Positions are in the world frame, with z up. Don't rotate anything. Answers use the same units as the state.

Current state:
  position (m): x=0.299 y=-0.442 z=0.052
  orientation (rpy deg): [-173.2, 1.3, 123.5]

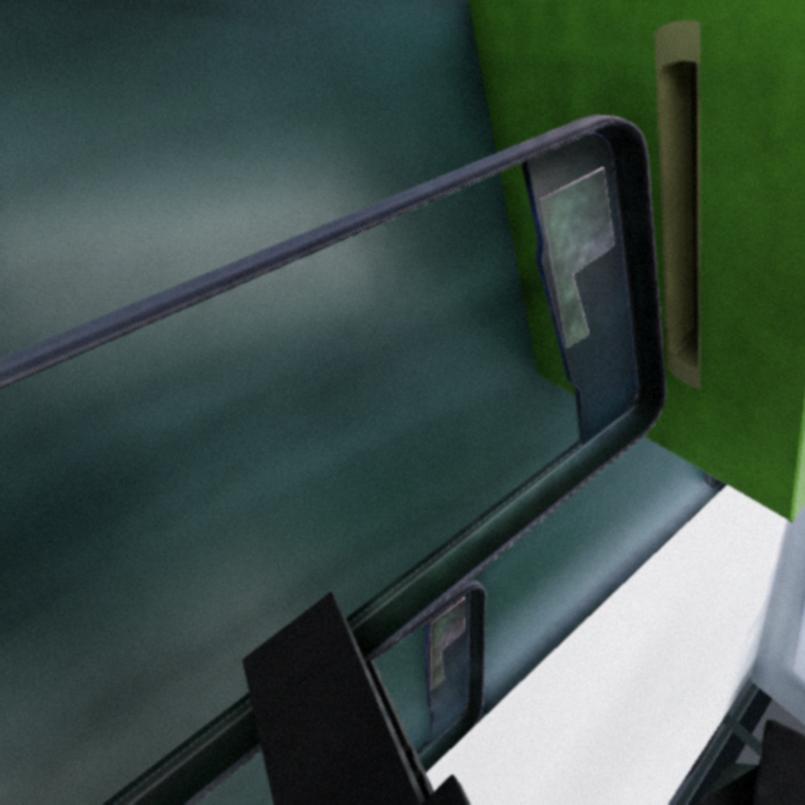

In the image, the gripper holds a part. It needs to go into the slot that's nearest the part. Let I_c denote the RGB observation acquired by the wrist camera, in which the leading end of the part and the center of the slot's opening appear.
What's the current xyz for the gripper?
x=0.299 y=-0.442 z=0.052
